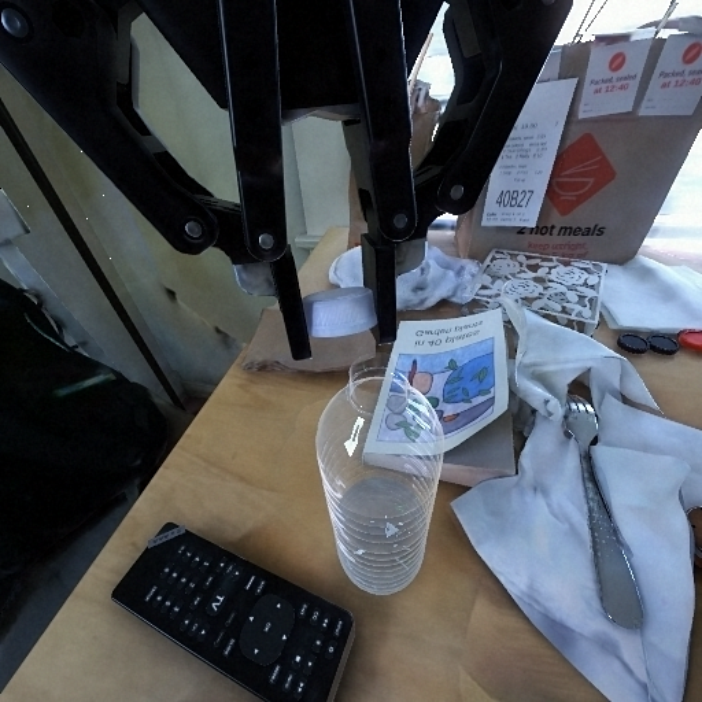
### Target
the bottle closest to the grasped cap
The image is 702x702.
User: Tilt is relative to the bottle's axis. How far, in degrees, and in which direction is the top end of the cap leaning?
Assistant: 4° to the left
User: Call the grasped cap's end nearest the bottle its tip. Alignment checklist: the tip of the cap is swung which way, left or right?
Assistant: right
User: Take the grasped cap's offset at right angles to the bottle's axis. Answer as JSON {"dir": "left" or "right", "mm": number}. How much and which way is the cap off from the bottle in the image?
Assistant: {"dir": "left", "mm": 13}
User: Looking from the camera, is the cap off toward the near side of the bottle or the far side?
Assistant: Far side
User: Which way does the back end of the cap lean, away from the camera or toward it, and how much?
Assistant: Away from the camera, 22 degrees.
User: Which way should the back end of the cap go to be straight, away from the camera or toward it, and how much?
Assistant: Toward the camera, 22 degrees.
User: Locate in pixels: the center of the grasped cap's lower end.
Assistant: (341, 325)
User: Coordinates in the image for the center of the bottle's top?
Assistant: (378, 388)
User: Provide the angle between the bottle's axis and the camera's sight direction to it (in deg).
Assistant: 42
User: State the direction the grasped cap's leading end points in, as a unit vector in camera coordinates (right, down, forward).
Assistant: [0.13, 0.93, 0.33]
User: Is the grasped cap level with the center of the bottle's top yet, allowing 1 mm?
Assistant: No
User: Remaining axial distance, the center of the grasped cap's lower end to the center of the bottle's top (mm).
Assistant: 30 mm
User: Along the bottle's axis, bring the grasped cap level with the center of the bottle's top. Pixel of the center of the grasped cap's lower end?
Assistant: (346, 381)
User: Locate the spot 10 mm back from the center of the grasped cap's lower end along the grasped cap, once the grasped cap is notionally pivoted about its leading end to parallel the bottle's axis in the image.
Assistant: (338, 303)
